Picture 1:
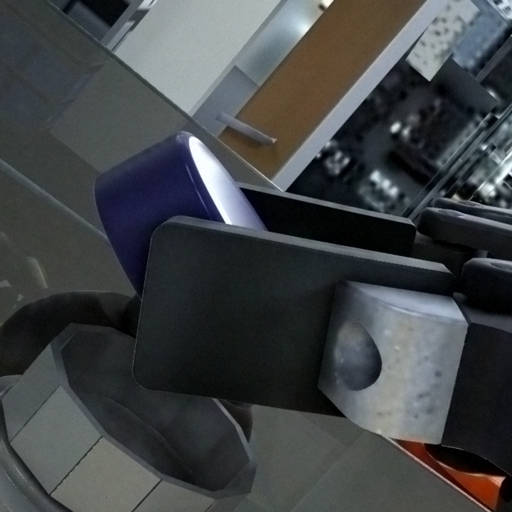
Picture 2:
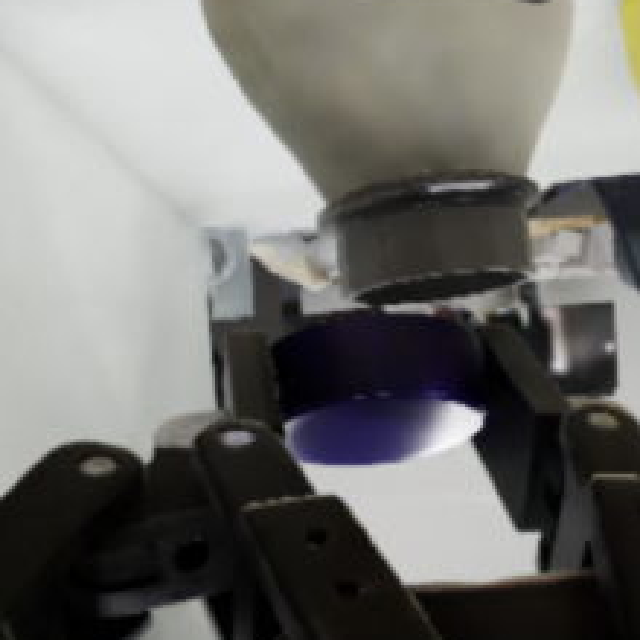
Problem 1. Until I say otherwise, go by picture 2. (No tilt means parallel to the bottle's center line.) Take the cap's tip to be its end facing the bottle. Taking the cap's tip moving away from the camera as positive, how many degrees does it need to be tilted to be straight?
-19°

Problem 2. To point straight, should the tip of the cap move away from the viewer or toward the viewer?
toward

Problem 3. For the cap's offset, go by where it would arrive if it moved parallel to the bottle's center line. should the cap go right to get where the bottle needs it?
yes

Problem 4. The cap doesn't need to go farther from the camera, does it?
No, it doesn't.

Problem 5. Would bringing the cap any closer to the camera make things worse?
No
